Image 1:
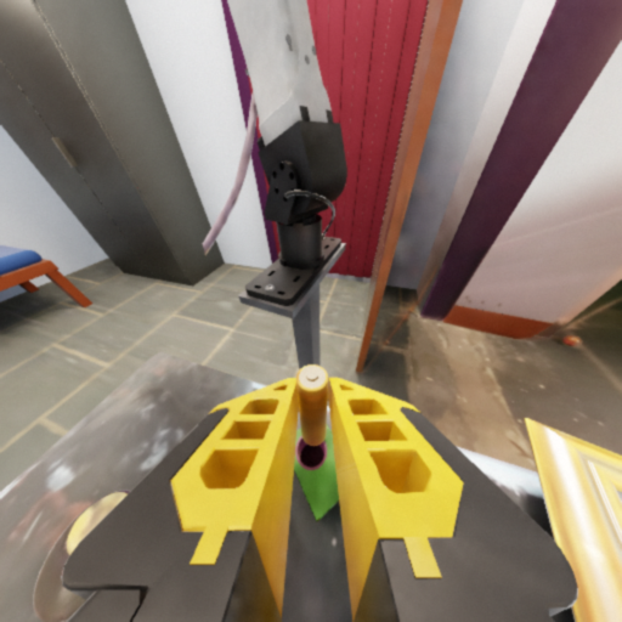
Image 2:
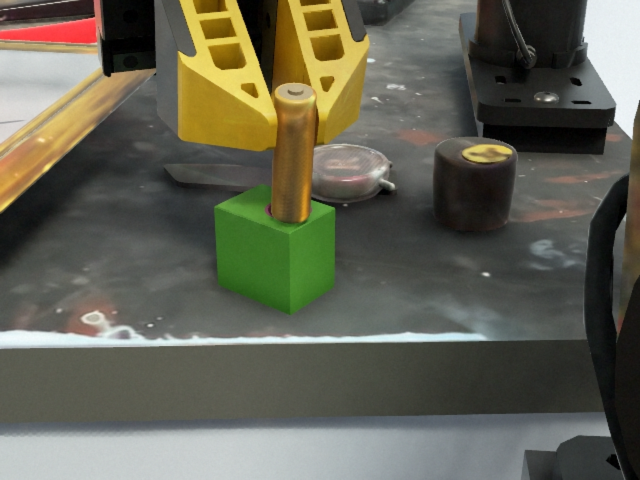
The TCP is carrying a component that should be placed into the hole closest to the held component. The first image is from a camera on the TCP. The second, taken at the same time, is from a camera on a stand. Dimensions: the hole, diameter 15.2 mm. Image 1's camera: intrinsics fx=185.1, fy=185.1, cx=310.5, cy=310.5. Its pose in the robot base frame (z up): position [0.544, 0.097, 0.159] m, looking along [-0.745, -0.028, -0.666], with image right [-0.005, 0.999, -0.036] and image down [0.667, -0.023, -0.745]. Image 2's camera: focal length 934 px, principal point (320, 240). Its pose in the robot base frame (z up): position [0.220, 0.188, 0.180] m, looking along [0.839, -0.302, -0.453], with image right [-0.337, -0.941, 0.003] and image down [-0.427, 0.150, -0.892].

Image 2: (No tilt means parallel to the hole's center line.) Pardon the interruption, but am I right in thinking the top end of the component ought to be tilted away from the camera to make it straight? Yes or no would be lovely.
Yes

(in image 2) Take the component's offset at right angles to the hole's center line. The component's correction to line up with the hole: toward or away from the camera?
Away

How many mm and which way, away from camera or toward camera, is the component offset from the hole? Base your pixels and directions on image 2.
8 mm toward the camera.

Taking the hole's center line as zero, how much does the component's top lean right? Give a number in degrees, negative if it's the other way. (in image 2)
2

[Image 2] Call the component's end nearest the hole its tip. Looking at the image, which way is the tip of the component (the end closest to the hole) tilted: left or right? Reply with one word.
left
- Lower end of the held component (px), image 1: (313, 432)
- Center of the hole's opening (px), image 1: (311, 449)
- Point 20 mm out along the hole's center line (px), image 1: (309, 439)
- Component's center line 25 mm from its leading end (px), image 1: (313, 407)
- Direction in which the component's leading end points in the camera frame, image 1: [0.02, 0.85, 0.53]
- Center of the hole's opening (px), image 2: (288, 209)
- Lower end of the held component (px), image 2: (290, 213)
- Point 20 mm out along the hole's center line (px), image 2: (287, 159)
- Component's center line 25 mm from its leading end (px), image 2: (293, 154)
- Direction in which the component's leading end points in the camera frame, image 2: [-0.05, 0.80, 0.60]
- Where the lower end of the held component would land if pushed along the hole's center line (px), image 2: (290, 218)
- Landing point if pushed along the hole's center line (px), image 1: (313, 433)

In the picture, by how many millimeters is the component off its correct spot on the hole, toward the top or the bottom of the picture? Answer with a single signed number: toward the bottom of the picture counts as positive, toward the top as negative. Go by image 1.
-8 mm

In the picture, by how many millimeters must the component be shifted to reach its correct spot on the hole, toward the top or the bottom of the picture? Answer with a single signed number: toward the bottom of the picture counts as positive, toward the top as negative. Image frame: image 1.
+8 mm
